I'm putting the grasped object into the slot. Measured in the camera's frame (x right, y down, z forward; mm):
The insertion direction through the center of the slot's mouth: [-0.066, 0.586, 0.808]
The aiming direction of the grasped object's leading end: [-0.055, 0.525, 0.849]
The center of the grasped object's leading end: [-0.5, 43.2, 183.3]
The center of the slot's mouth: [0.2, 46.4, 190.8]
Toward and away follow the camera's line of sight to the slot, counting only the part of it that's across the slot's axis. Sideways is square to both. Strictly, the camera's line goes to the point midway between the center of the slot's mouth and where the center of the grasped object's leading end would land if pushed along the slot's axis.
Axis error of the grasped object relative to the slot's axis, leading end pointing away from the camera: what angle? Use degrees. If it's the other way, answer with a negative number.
4
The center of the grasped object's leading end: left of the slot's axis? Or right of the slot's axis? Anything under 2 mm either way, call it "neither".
neither
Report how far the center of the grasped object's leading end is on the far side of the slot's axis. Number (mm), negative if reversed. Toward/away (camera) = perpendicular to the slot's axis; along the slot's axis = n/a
-2
